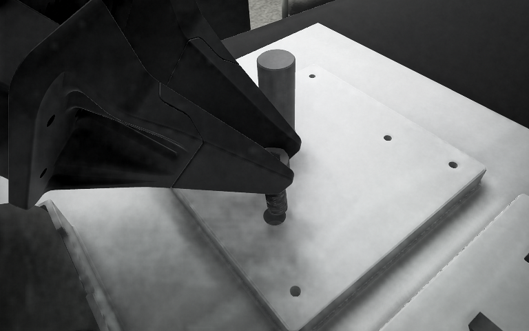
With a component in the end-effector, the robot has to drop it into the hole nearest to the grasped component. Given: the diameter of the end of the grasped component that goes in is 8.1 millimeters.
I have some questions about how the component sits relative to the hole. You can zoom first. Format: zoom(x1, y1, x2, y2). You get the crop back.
zoom(250, 160, 350, 260)
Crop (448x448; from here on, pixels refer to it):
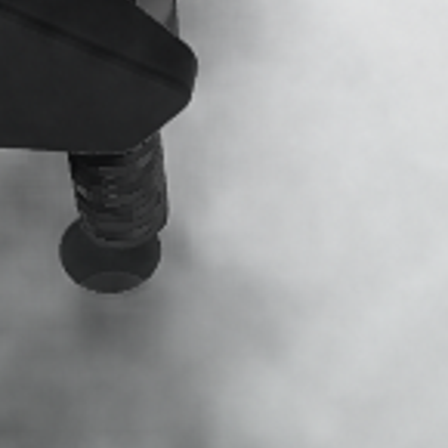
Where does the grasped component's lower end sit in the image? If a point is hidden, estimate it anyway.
[124, 214]
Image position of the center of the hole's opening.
[110, 249]
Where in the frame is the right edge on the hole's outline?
[160, 247]
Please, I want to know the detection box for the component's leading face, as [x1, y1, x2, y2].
[79, 178, 169, 251]
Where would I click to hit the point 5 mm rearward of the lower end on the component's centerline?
[119, 180]
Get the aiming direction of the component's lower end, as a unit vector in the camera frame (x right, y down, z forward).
[0.11, 0.68, 0.73]
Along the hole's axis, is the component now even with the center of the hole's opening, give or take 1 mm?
Yes
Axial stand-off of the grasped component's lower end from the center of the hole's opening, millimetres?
0.9 mm
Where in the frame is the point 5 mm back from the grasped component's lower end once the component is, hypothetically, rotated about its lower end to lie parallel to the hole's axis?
[122, 180]
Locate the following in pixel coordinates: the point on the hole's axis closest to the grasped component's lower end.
[109, 243]
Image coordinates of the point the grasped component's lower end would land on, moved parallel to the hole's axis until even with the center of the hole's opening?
[124, 220]
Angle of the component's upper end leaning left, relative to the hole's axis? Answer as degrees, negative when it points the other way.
3
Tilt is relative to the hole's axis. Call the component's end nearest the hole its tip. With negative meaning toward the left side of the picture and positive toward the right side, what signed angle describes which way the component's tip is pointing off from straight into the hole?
+3°
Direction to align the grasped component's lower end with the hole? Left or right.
Left
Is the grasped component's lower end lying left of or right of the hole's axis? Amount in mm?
Right, 1.4 mm
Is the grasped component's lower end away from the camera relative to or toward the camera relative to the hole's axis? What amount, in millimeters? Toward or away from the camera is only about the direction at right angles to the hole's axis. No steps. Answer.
Away, 3.1 mm
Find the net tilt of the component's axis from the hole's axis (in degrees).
3°
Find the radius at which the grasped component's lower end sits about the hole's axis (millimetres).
3.4 mm
